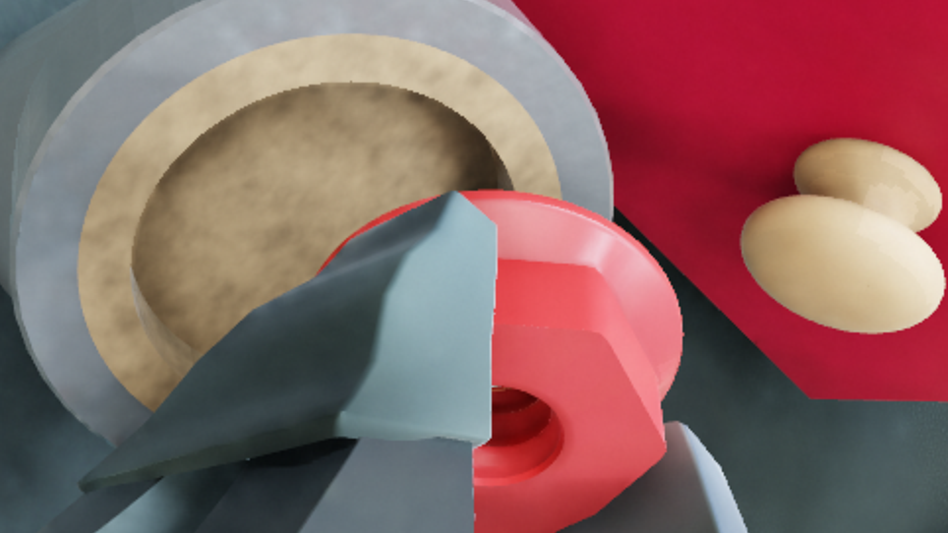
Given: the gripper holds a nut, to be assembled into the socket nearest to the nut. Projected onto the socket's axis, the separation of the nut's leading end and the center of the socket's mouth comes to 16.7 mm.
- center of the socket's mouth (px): [334, 260]
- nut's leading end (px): [491, 337]
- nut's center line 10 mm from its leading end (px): [490, 416]
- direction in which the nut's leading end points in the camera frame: [0.01, -0.59, 0.81]
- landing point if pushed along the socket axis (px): [444, 246]
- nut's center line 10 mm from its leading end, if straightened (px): [525, 403]
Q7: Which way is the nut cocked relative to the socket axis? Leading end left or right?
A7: right
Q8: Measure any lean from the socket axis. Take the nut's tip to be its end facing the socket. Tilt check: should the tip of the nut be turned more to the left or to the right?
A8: left
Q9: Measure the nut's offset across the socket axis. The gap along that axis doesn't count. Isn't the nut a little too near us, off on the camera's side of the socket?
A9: No
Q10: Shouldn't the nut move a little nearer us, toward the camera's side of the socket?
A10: Yes
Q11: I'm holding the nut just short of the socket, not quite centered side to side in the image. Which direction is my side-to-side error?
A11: Rightward.
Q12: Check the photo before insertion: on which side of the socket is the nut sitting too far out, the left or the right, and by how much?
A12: The right, 11.1 mm
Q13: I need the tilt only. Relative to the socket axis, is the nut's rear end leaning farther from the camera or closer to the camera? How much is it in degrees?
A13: 1 degree farther
